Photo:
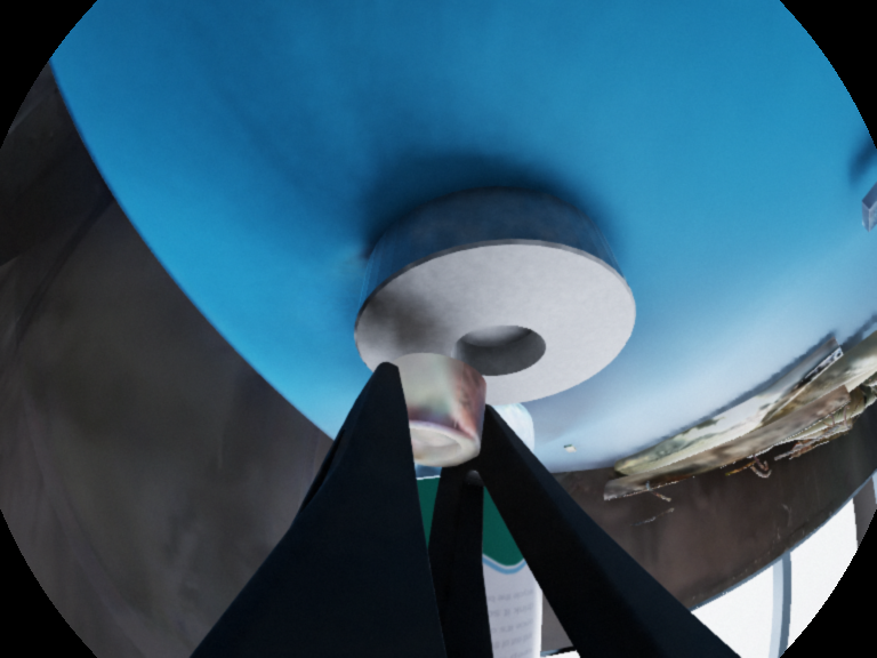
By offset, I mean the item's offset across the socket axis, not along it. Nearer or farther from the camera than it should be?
nearer

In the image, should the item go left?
No

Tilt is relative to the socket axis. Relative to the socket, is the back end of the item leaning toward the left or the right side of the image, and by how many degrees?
Toward the left side, 8 degrees

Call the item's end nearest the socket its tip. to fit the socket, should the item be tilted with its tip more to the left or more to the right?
left

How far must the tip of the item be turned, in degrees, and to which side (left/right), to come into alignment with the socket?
8 degrees, left

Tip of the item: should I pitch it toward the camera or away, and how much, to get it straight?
Toward, 6°

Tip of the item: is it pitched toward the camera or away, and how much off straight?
Away, 6°

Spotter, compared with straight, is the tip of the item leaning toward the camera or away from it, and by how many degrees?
Away from the camera, 6°
